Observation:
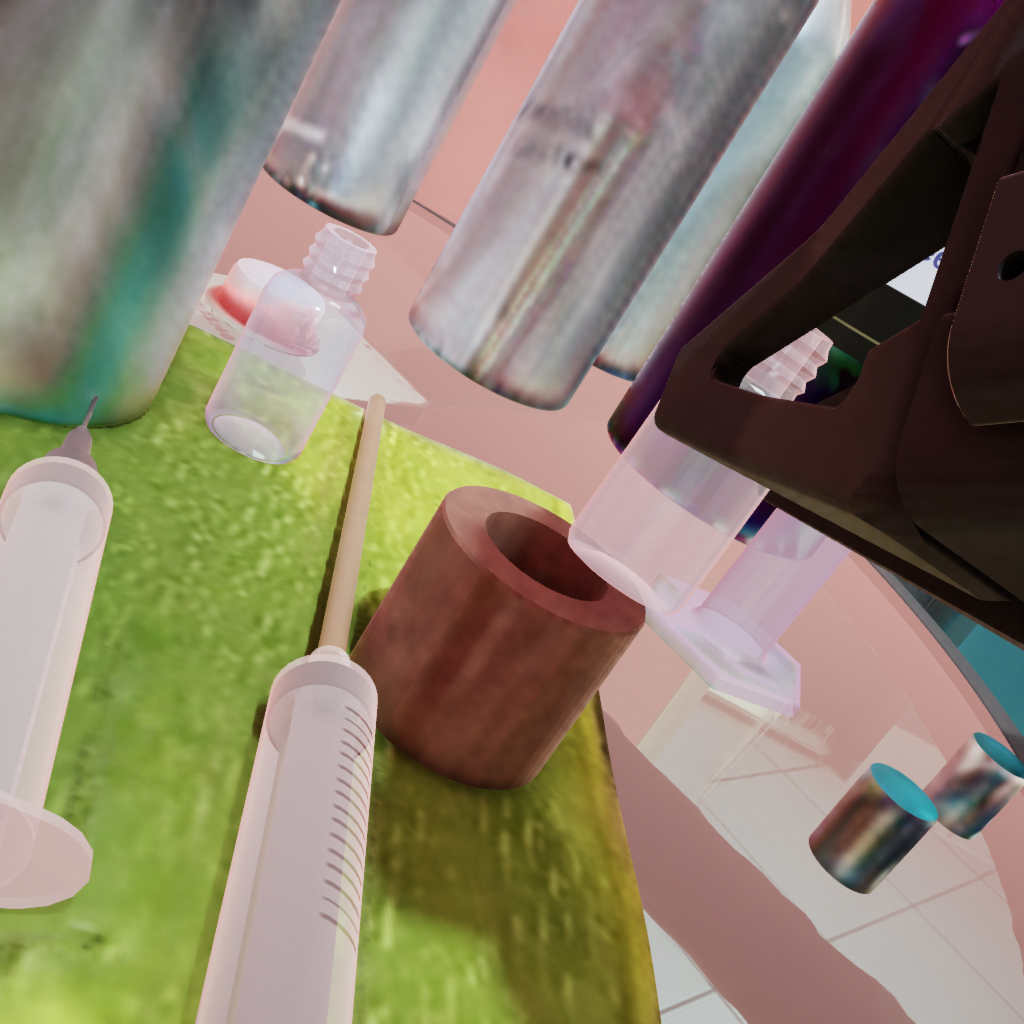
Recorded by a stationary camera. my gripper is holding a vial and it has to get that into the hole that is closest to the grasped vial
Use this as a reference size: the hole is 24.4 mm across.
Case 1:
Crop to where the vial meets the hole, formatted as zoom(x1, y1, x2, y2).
zoom(370, 300, 860, 790)
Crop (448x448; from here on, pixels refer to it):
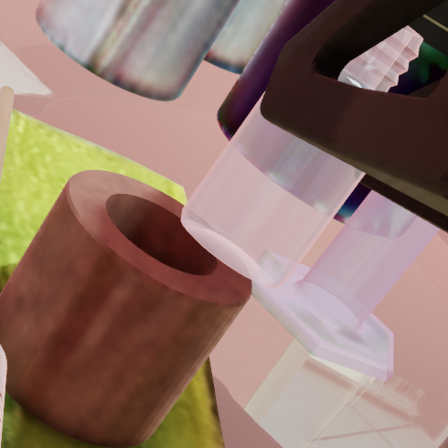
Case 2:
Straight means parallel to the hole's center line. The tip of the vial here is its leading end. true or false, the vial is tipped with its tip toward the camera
true
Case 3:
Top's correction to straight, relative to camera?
10.8° toward the camera.
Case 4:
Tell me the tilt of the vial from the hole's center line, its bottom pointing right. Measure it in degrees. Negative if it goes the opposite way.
-1.5
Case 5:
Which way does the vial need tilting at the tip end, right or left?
Right
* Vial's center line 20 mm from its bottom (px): (289, 167)
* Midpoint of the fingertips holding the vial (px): (323, 115)
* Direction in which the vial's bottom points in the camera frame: [-0.56, 0.81, 0.18]
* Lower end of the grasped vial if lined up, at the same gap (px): (171, 218)
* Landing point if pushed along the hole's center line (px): (216, 269)
